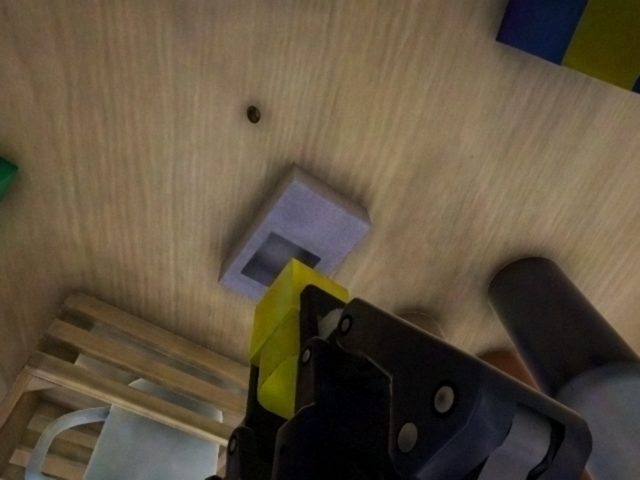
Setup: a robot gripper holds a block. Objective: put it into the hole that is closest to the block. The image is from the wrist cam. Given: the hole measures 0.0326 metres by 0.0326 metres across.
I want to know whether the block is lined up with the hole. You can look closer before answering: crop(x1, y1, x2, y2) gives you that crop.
crop(190, 190, 390, 390)
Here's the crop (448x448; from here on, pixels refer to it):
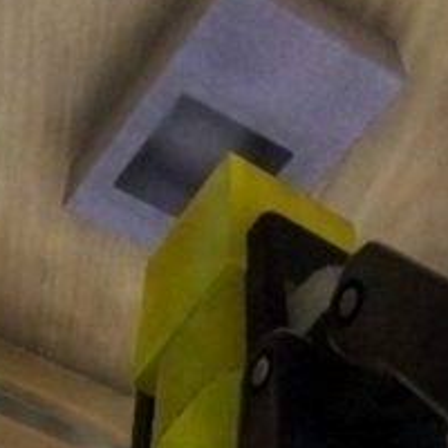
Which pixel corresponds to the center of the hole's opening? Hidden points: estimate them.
[203, 169]
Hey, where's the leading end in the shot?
[250, 243]
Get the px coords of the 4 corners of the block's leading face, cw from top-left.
[229, 150], [355, 224], [269, 328], [145, 262]
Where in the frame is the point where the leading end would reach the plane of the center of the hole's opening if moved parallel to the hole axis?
[245, 130]
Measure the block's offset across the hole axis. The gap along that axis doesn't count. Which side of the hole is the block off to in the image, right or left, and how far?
Right, 10.4 mm
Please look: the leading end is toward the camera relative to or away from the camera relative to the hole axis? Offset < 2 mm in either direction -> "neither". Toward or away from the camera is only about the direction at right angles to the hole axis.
toward
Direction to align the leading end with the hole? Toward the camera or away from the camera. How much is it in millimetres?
away, 11.4 mm
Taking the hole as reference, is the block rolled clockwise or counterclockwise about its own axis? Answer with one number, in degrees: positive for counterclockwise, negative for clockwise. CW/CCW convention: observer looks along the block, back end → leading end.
0.0
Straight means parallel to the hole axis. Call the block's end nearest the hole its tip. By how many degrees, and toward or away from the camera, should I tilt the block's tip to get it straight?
7.0 degrees, toward the camera.
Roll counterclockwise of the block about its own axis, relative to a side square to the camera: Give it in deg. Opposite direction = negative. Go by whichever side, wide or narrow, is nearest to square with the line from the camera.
-35.8
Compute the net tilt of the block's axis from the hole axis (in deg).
7.0 degrees
